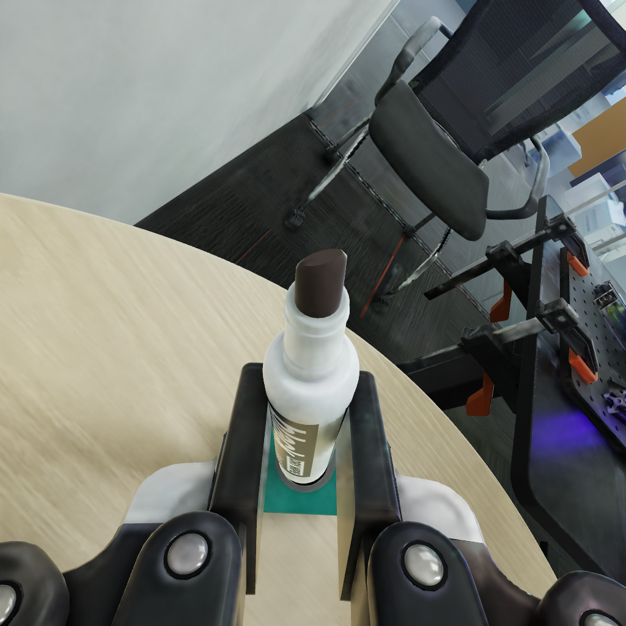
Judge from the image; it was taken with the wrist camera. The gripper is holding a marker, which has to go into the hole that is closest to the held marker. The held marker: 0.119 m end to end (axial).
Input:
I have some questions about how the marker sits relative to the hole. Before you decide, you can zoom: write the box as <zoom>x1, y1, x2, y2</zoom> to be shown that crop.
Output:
<zoom>250, 390, 380, 520</zoom>
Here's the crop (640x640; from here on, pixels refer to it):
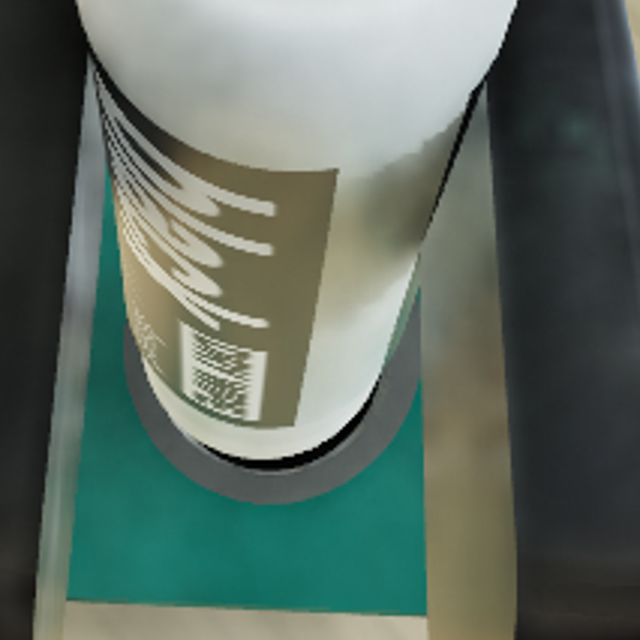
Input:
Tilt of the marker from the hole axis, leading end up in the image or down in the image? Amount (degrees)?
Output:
Down, 7°
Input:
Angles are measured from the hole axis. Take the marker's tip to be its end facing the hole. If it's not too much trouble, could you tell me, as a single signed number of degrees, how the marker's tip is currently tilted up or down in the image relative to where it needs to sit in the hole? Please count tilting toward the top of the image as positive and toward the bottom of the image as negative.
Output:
-7°
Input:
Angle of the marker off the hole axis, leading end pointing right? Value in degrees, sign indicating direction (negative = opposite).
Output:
-1
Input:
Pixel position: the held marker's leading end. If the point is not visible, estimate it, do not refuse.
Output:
(263, 327)
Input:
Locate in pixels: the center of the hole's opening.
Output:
(273, 340)
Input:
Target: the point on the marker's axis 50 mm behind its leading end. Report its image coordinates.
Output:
(281, 156)
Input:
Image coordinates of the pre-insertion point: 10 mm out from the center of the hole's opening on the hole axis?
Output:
(274, 334)
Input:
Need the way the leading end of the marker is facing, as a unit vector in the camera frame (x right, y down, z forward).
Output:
[-0.04, 0.50, 0.86]
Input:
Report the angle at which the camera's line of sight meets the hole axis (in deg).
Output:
3°
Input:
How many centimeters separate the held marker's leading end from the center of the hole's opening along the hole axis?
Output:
Can't tell exactly when looking along the axis: about 1.00 to 2.80 cm. A look from the side would help.
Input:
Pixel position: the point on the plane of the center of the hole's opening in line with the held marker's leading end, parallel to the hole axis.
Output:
(263, 337)
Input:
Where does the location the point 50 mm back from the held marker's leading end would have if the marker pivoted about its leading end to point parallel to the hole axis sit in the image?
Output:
(264, 274)
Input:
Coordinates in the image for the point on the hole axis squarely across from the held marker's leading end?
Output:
(274, 330)
